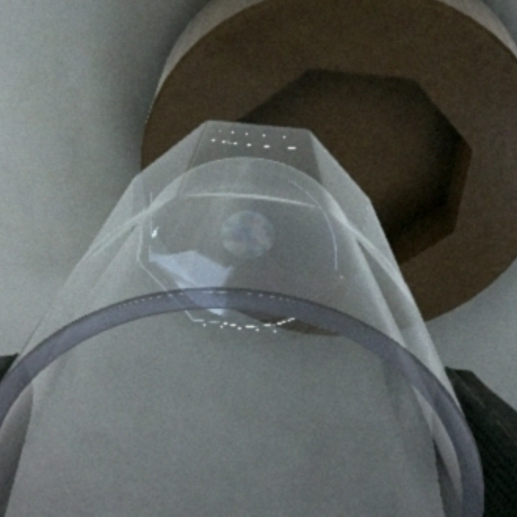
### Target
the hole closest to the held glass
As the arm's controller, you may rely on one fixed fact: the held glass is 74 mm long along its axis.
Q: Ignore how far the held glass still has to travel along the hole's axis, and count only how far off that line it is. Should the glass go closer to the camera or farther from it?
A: Closer
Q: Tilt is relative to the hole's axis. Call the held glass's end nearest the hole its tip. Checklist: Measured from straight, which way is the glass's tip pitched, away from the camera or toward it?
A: The tip is pitched 7° away from the camera.
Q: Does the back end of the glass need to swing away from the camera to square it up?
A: Yes
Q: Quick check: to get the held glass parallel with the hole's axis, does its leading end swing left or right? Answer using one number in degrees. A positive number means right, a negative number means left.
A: 1
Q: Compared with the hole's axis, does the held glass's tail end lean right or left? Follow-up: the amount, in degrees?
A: right, 1°
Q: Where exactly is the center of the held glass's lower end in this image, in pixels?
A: (247, 231)
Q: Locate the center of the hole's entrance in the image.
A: (344, 180)
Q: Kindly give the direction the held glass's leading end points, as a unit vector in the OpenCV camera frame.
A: [0.02, -0.39, 0.92]
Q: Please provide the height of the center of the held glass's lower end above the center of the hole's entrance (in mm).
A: 11.9 mm
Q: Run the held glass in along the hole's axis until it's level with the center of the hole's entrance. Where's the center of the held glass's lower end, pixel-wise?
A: (251, 198)
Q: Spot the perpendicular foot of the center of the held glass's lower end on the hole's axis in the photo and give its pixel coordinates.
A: (346, 213)
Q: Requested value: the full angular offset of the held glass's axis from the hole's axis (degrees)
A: 7°
